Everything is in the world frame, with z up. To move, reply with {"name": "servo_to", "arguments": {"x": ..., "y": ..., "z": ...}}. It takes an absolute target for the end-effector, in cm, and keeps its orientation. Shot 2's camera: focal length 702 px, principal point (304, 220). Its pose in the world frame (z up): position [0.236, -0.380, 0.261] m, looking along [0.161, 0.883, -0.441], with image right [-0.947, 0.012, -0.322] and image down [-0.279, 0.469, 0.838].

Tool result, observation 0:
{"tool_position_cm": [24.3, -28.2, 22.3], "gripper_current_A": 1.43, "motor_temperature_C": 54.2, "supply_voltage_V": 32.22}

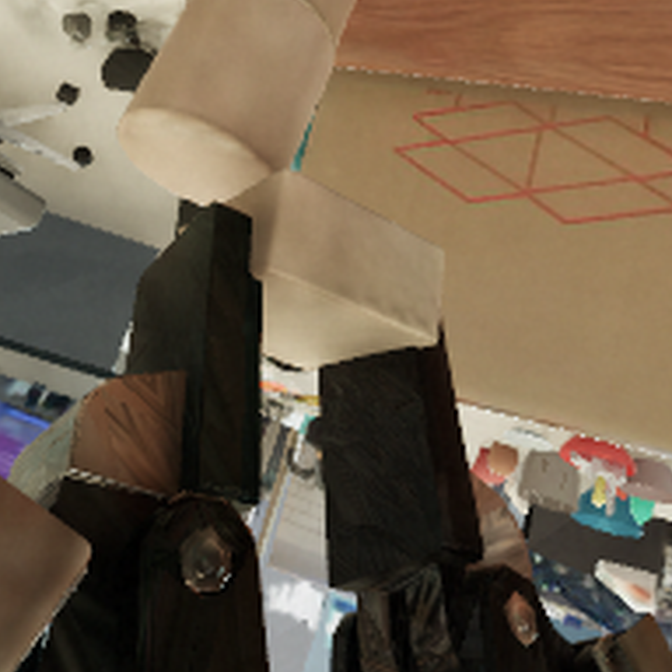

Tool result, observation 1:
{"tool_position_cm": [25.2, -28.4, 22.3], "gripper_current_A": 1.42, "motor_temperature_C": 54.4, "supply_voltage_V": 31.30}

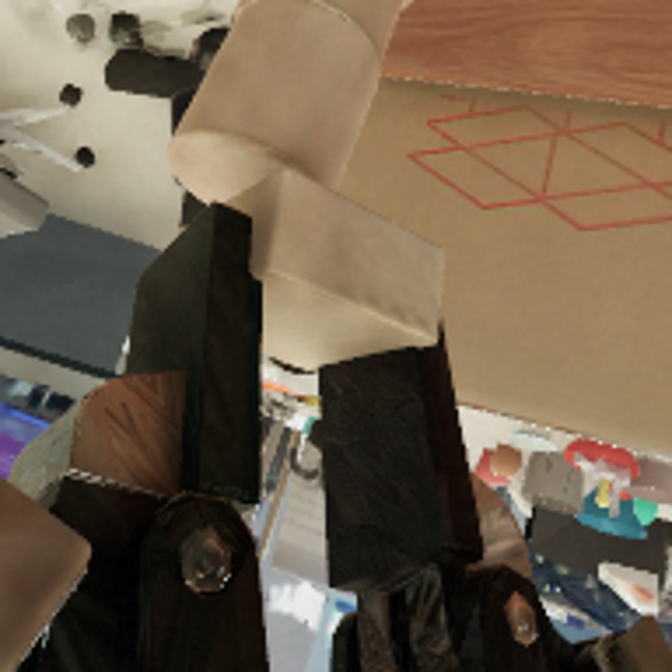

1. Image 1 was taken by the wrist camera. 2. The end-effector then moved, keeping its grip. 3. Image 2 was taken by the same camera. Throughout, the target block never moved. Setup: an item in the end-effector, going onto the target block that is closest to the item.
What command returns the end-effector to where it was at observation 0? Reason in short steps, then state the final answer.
Now at [25.2, -28.4, 22.3]
Move by [-0.9, 0.2, 0.0]
x: 25.2 - 0.9 = 24.3
y: -28.4 + 0.2 = -28.2
z: 22.3 + 0.0 = 22.3
=> {"name": "servo_to", "arguments": {"x": 24.3, "y": -28.2, "z": 22.3}}
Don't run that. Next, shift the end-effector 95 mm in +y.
{"name": "servo_to", "arguments": {"x": 25.2, "y": -18.9, "z": 22.3}}
